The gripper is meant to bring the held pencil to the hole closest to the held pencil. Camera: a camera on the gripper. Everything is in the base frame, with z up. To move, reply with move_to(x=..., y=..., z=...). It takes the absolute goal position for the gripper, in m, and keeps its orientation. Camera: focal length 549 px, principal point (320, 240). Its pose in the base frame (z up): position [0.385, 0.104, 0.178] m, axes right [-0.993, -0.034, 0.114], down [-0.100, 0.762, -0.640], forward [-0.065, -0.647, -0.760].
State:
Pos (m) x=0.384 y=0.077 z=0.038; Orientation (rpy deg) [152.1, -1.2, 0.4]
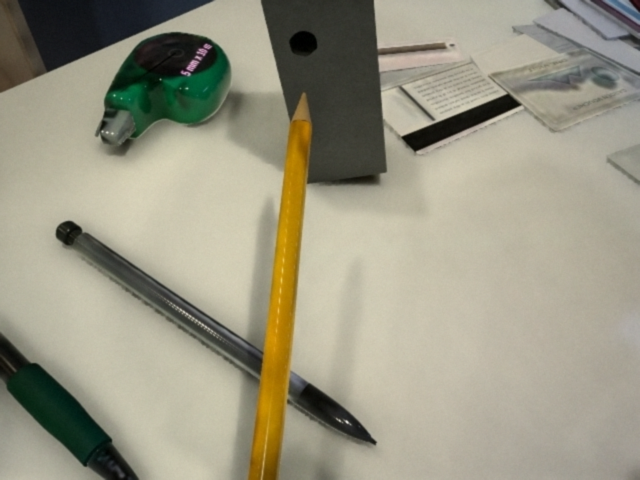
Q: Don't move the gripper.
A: move_to(x=0.384, y=0.077, z=0.038)
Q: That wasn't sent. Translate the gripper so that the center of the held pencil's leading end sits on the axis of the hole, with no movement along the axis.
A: move_to(x=0.384, y=0.077, z=0.040)
